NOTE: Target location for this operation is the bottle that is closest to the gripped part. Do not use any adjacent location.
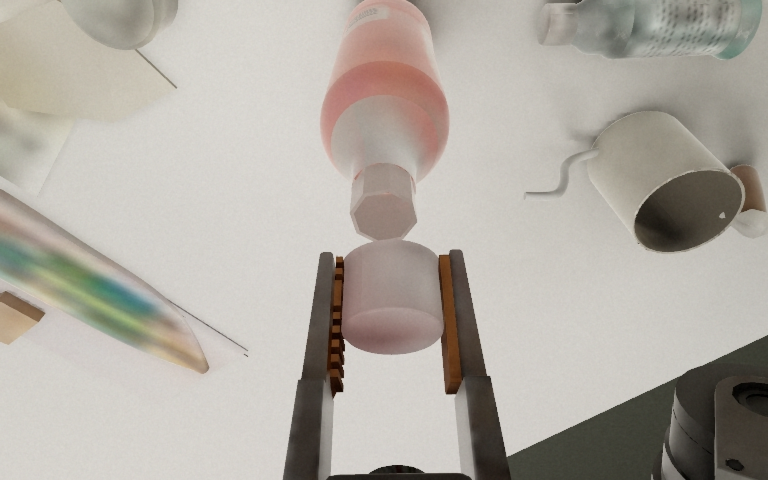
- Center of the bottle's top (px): [383, 217]
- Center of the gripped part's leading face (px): [391, 270]
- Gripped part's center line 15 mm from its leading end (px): [392, 311]
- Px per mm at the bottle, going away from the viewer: 2.3
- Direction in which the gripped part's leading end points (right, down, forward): [-0.01, -0.79, 0.61]

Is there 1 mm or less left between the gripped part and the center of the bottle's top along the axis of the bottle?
No
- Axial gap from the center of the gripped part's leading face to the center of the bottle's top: 26 mm
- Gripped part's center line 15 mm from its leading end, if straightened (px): [391, 304]
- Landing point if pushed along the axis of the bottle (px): [390, 221]

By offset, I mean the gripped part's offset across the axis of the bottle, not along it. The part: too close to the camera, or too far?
Too far

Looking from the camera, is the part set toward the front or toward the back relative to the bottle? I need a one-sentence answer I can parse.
It is set toward the back.

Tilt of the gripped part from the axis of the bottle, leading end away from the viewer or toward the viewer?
Toward

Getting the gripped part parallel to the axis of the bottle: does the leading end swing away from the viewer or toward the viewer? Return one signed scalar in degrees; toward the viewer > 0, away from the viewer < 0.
-14
